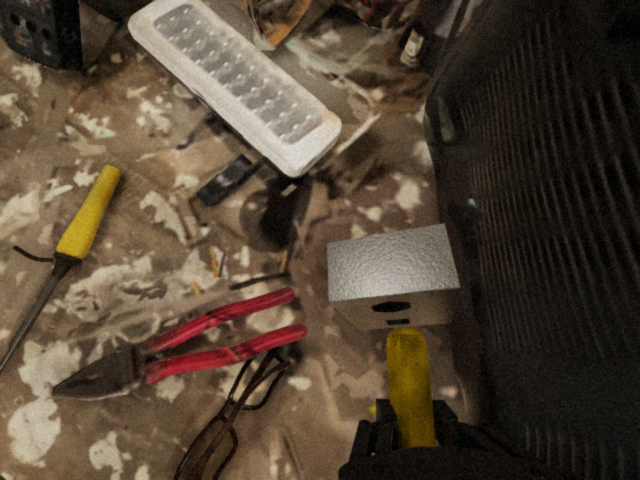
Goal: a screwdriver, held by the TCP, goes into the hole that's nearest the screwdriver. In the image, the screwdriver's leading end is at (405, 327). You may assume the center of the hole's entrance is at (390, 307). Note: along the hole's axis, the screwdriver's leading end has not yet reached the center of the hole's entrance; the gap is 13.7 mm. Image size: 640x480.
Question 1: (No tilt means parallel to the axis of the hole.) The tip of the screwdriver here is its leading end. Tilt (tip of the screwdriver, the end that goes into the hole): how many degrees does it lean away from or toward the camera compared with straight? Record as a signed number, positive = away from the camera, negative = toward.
-10°

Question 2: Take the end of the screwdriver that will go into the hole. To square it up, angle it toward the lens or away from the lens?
Away from the lens

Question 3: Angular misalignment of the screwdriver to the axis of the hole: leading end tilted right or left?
right

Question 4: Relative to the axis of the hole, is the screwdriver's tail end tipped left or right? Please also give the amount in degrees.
left, 5 deg
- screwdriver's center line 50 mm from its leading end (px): (410, 417)
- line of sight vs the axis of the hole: 75 deg
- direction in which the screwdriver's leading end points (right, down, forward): [0.02, -0.95, 0.30]
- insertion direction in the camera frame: [-0.02, -0.88, 0.47]
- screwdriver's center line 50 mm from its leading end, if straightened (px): (419, 419)
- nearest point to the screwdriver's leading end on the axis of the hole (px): (393, 328)
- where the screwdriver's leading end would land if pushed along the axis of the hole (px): (402, 306)
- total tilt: 11 deg
